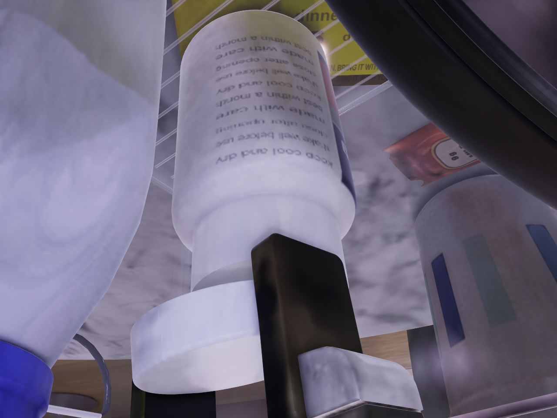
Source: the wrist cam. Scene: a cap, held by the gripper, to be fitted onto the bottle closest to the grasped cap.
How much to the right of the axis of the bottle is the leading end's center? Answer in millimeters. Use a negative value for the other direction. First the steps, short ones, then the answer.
Leading end at (230, 319), bottle at (270, 297)
Gap along the axis ≈ 6.6 mm
Pushed straight on, it lands at (229, 295)
Its miss has a component of 40.7 px to the left
Scale that way ≈ 3.94 px/mm
Offset = 40.7 / 3.94 = 10.3 mm
Answer: -10.3
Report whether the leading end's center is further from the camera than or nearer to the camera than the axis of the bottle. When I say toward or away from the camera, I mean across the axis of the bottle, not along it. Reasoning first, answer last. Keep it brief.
Leading end at (230, 319), bottle at (270, 297)
Gap along the axis ≈ 6.6 mm
Pushed straight on, it lands at (229, 295)
Its miss has a component of 5.6 px nearer to the camera
Scale that way ≈ 1.79 px/mm
Offset = 5.6 / 1.79 = 3.1 mm
Answer: Nearer
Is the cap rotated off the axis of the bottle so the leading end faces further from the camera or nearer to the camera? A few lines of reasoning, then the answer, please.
If it were straight, the cap would be seen about 66° from end-on
It's seen about 72° from end-on
Its back end leans 72 - 66 = 6° further from the camera, so its leading end points nearer to the camera
Answer: Nearer
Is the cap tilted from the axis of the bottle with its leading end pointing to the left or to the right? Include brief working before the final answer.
Leading end at (230, 319)
10 mm back along its center line: (237, 360)
If it were straight, that would be at (231, 359)
The difference has a component of 5.8 px to the right
At about 4.33 px/mm, that's 5.8 / 4.33 = 1.3 mm
Its back end leans asin(1.3 / 10) = 7° that way, so its leading end points to the left
Answer: Left
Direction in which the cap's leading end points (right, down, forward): [-0.21, -0.84, 0.49]
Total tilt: 10 degrees
